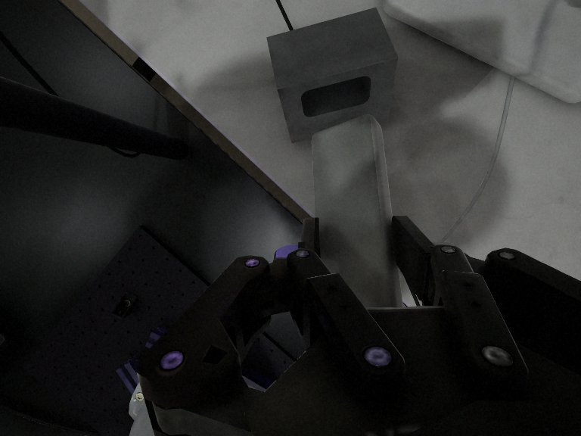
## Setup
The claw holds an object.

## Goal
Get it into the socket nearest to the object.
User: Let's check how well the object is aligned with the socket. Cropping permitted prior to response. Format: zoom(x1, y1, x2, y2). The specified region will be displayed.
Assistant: zoom(150, 0, 480, 330)
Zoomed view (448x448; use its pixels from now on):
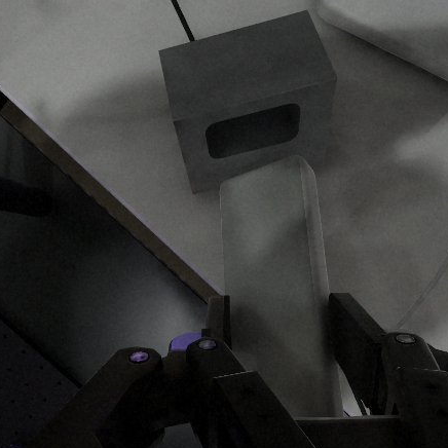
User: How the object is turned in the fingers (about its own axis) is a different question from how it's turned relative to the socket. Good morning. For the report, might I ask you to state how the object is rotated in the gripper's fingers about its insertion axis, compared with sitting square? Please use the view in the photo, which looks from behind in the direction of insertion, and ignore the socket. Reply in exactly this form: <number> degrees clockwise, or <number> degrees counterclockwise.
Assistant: 33 degrees counterclockwise
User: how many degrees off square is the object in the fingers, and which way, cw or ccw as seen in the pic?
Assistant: 33° ccw
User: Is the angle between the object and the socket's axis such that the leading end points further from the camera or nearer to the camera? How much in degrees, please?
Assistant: Nearer, 5 deg
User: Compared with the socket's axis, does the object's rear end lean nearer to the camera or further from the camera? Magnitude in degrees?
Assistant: Further, 5 deg
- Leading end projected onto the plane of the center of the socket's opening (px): (252, 132)
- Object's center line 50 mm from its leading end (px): (274, 282)
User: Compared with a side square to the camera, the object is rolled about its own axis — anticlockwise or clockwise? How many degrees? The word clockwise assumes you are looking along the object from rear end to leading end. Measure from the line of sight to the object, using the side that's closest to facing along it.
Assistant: Anticlockwise, 23 deg
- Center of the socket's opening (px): (253, 132)
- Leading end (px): (265, 174)
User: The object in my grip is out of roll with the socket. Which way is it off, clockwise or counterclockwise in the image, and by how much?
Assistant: Counterclockwise, by 26°.
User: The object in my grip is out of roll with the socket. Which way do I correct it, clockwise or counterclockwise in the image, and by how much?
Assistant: Clockwise, by 26°.
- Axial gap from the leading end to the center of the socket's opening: 25 mm
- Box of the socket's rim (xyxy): [203, 100, 301, 161]
